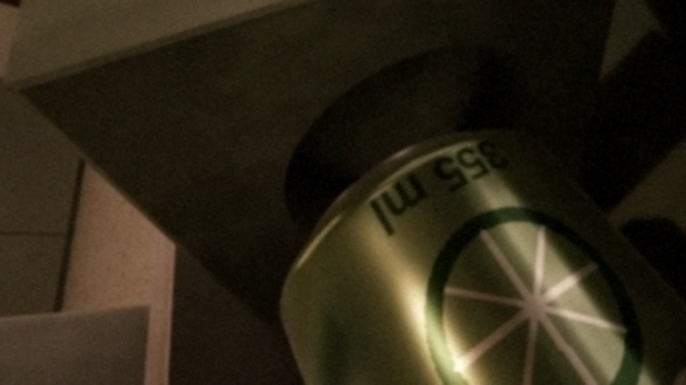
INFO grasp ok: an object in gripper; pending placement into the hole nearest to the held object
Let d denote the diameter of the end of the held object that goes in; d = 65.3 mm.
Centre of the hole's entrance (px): [426, 156]
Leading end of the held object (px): [409, 205]
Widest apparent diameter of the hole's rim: 280 px
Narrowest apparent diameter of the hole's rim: 162 px
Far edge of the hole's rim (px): [454, 213]
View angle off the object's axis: 65 degrees
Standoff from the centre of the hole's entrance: 11 mm
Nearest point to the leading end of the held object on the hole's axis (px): [446, 189]
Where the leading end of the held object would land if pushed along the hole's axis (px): [391, 170]
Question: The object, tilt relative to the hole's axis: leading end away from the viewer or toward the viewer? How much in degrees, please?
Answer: 6 degrees toward
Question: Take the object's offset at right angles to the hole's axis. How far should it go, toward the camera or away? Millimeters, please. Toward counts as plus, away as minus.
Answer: -2 mm
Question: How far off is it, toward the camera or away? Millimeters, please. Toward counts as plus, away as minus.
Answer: +2 mm
